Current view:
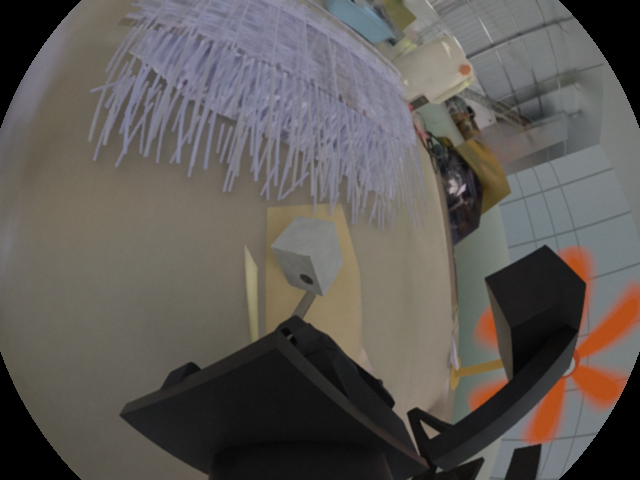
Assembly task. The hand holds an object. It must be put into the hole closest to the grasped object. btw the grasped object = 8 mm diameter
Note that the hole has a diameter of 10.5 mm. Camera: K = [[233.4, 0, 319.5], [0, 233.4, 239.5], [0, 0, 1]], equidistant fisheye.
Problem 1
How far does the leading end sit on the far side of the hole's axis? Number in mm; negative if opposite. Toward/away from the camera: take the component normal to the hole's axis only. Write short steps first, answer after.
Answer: Leading end at [311, 293], hole at [306, 279]
Gap along the axis ≈ 11.5 mm
Pushed straight in, it lands at [318, 282]
Its miss has a component of 4.4 px toward the camera
Scale that way ≈ 0.6 px/mm
Offset = 4.4 / 0.6 = 7.3 mm
=> -7.3
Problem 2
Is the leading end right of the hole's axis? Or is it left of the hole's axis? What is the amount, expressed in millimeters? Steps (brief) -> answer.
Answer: Leading end at [311, 293], hole at [306, 279]
Gap along the axis ≈ 11.5 mm
Pushed straight in, it lands at [318, 282]
Its miss has a component of 11.7 px right
Scale that way ≈ 1.3 px/mm
Offset = 11.7 / 1.3 = 9.0 mm
=> 9.0 mm right
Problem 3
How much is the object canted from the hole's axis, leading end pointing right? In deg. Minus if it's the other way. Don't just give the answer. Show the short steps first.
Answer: Leading end at [311, 293]
10 mm back along its center line: [304, 304]
If it were straight, that would be at [304, 304]
The difference has a component of 0.2 px right
At about 1.41 px/mm, that's 0.2 / 1.41 = 0.1 mm
Its back end leans asin(0.1 / 10) = 1° that way, so its leading end points left
=> -1
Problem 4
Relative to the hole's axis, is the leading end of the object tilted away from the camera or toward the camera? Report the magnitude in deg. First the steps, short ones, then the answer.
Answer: Leading end at [311, 293]
10 mm back along its center line: [304, 304]
If it were straight, that would be at [304, 304]
The difference has a component of 0.4 px toward the camera
At about 0.51 px/mm, that's 0.4 / 0.51 = 0.8 mm
Its back end leans asin(0.8 / 10) = 5° that way, so its leading end points away from the camera
=> 5° away
